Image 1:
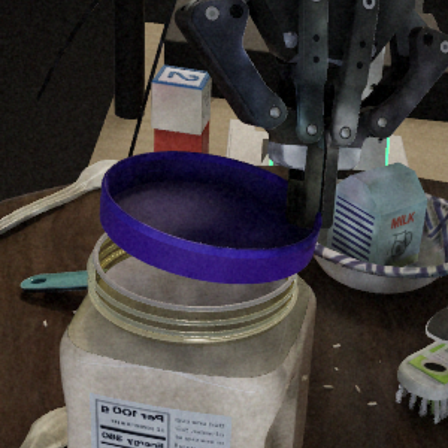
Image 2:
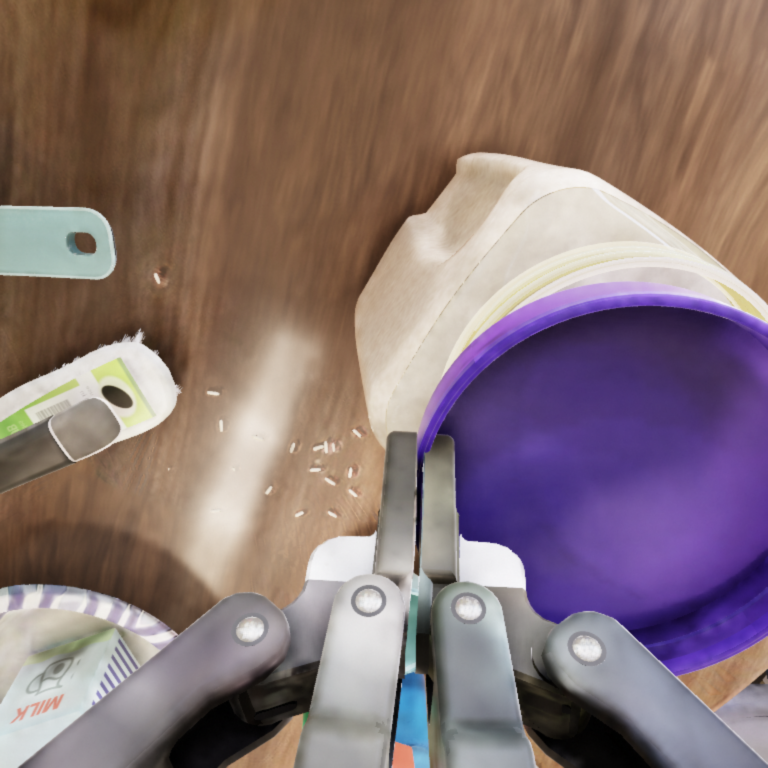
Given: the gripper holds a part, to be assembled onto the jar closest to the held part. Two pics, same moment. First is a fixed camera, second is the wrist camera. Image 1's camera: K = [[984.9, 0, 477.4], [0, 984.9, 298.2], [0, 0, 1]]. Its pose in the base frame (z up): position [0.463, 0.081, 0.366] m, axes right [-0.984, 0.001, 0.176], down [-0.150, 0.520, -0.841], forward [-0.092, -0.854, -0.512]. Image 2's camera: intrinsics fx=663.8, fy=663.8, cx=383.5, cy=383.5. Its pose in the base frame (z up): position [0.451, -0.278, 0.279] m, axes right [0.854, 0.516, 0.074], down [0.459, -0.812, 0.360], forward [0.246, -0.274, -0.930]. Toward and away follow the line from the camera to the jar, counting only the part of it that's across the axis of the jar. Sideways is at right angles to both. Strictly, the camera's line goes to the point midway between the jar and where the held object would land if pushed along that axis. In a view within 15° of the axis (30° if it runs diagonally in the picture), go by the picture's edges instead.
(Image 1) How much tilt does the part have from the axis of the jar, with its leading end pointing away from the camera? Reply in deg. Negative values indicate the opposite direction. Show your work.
If it were straight, the part would be seen about 61° from end-on
It's seen about 63° from end-on
Its back end leans 63 - 61 = 2° away from the camera, so its leading end points towards the camera
Answer: -2

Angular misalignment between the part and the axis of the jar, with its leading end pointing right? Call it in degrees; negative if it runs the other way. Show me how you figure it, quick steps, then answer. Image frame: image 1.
Leading end at (210, 231)
10 mm back along its center line: (213, 211)
If it were straight, that would be at (210, 211)
The difference has a component of 2.8 px right
At about 2.35 px/mm, that's 2.8 / 2.35 = 1.2 mm
Its back end leans asin(1.2 / 10) = 7° that way, so its leading end points left
Answer: -7

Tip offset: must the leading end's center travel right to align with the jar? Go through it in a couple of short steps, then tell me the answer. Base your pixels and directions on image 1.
Leading end at (210, 231), jar at (198, 253)
Gap along the axis ≈ 7.4 mm
Pushed straight on, it lands at (209, 245)
Its miss has a component of 10.5 px right
Scale that way ≈ 2.33 px/mm
Offset = 10.5 / 2.33 = 4.5 mm
Answer: No

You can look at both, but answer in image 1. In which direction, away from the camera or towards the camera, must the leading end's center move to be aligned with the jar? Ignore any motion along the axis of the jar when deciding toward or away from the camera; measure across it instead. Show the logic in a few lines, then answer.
Image 1: leading end at (210, 231), jar at (198, 253)
Image 2: leading end at (608, 473), jar at (625, 437)
Let g be the gap along the axis, d the offset away from image 1's camera, and s the offset to the right in image 1
s ≈ 4.5 mm
In image 1 it looks 10.1 mm out along the axis: 0.86 g + 0.5 d = 10.1
In image 2 it looks -8.7 mm across the axis (right is positive): -0.9 d - 0.44 s = -8.7
Solving: g = 7.4 mm, d = 7.5 mm
Answer: Towards
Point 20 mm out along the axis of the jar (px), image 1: (200, 213)
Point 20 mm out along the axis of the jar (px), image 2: (664, 477)
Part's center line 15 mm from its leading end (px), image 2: (627, 506)
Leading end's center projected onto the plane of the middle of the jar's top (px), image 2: (596, 458)
